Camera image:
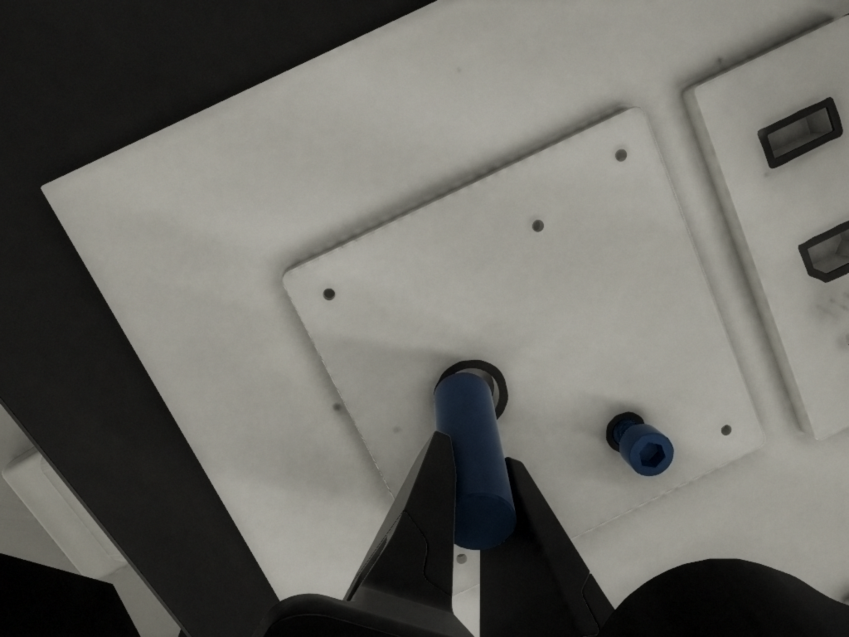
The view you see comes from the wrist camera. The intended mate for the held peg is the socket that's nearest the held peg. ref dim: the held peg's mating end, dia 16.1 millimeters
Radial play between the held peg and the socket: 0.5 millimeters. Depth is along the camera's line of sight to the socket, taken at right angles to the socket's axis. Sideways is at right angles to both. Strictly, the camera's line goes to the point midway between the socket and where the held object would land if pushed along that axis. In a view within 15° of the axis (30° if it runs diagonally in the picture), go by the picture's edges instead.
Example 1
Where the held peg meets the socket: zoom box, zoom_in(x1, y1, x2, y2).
zoom_in(320, 290, 610, 580)
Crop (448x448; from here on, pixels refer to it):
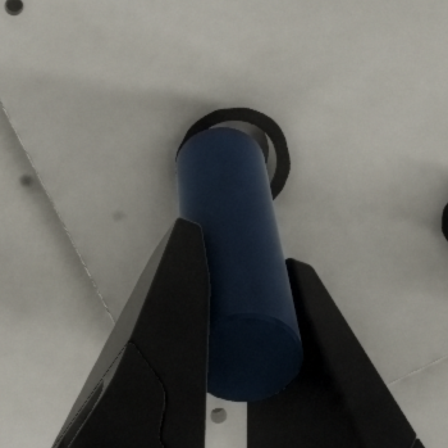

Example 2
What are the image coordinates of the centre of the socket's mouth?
[232, 164]

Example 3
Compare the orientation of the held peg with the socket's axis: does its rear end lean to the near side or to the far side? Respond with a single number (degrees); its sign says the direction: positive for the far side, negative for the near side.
+11

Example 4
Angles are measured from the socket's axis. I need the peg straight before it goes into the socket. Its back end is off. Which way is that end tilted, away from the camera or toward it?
Away from the camera.

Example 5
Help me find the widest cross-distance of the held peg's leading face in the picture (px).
89

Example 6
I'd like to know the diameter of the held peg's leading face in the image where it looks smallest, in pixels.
75

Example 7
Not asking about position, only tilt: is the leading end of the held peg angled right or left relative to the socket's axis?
Right

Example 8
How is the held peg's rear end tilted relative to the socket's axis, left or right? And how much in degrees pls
11 degrees left

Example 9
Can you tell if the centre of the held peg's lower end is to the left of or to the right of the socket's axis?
Left

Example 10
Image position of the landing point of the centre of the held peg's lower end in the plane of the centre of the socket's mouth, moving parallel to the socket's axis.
[212, 150]

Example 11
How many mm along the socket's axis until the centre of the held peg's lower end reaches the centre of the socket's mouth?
9 mm

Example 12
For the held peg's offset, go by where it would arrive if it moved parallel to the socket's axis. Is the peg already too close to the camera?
Yes

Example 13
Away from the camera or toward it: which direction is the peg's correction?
Away from the camera.

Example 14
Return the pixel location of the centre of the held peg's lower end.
[220, 164]

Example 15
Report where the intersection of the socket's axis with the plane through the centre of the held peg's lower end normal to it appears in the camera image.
[241, 178]
